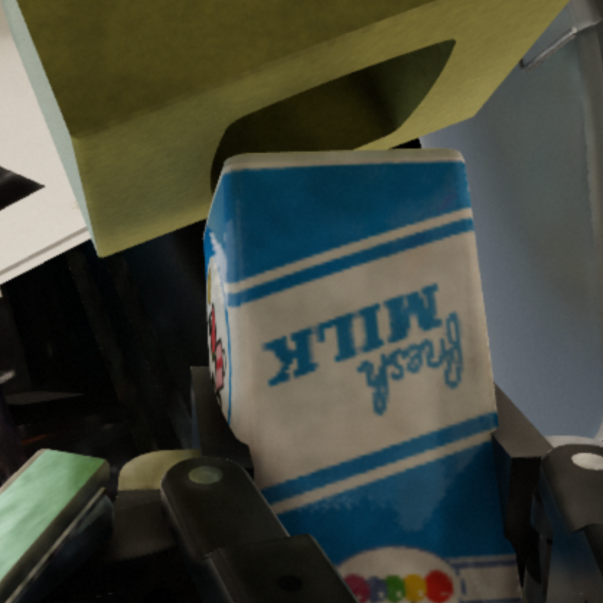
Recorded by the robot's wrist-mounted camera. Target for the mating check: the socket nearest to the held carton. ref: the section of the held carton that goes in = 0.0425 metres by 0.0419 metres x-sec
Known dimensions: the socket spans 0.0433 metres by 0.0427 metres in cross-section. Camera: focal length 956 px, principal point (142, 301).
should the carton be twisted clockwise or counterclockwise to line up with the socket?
counterclockwise

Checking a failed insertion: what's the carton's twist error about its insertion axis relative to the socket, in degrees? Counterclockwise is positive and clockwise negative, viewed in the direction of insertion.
-2°

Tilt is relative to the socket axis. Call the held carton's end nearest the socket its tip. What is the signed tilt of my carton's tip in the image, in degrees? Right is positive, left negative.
17°

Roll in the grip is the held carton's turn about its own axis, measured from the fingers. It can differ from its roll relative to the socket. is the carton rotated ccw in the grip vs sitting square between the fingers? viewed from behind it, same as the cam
no

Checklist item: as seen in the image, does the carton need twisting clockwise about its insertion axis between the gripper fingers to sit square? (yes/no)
No

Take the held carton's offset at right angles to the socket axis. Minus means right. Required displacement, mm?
-5.0 mm

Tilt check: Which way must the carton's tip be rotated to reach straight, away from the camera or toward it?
The tip must be rotated 8° toward the camera.

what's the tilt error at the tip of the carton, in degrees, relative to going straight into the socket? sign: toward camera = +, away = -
-8°
